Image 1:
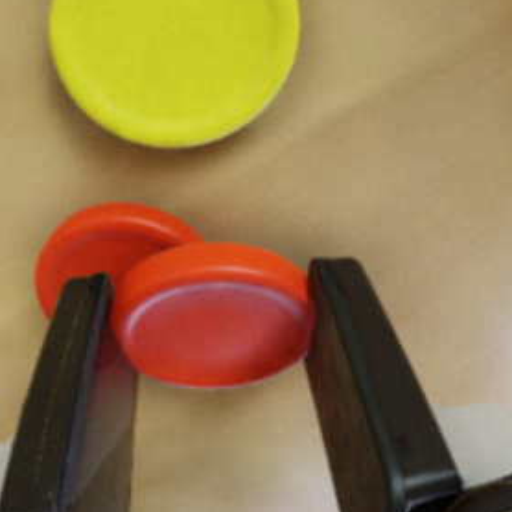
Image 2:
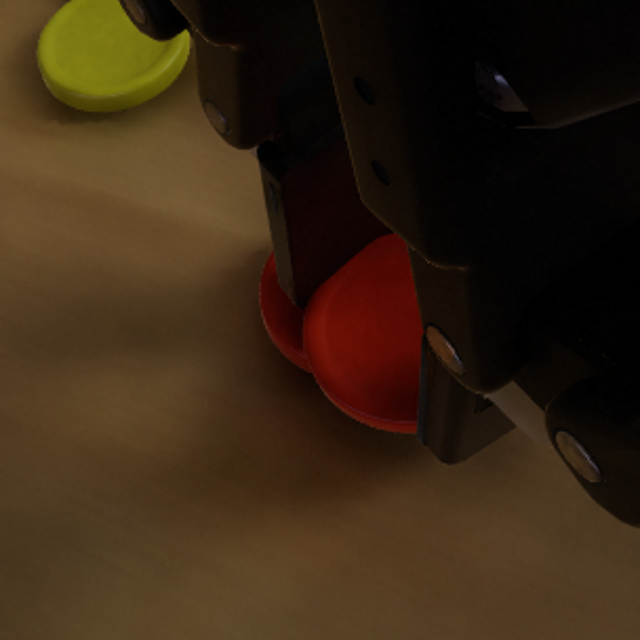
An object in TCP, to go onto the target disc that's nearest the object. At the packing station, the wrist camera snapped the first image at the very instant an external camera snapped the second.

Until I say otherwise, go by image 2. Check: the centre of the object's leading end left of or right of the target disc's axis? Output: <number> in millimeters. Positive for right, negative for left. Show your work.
Leading end at (410, 336), target disc at (355, 283)
Gap along the axis ≈ 3.1 mm
Pushed straight on, it lands at (409, 346)
Its miss has a component of 57.1 px right
Scale that way ≈ 6.42 px/mm
Offset = 57.1 / 6.42 = 8.9 mm
So: +8.9
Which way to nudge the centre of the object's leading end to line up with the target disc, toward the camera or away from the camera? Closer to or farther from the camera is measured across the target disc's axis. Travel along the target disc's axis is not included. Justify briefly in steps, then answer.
Image 2: leading end at (410, 336), target disc at (355, 283)
Image 1: leading end at (213, 313), target disc at (124, 302)
Let g be the gap along the axis, d the offset away from image 2's camera, and s the offset to the right in image 2
s ≈ 8.9 mm
In image 2 it looks -8.4 mm out along the axis: 0.53 g + 0.85 d - 0.04 s = -8.4
In image 1 it looks -1.2 mm out along the axis: 0.67 g - 0.25 d - 0.7 s = -1.2
Solving: g = 3.2 mm, d = -11.5 mm
So: away
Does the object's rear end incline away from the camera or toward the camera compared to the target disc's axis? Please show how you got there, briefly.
If it were straight, the object would be seen about 29° from end-on
It's seen about 23° from end-on
Its rear end leans 29 - 23 = 6° toward the camera, so its leading end points away from the camera
So: toward
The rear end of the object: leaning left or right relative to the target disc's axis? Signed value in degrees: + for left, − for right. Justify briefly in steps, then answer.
Leading end at (410, 336)
10 mm back along its center line: (403, 310)
If it were straight, that would be at (413, 303)
The difference has a component of 10.3 px left
At about 7.12 px/mm, that's 10.3 / 7.12 = 1.4 mm
Its rear end leans asin(1.4 / 10) = 8° that way, so its leading end points right
So: +8
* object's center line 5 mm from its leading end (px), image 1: (215, 339)
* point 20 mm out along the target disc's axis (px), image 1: (105, 401)
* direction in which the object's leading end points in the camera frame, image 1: [-0.07, -0.61, 0.79]
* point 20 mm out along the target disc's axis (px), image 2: (355, 212)
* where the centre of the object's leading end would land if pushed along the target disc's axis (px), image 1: (213, 300)
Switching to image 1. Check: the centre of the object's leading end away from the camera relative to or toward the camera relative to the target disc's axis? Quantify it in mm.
2.3 mm toward
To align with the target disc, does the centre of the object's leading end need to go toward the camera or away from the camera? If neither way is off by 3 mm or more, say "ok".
ok
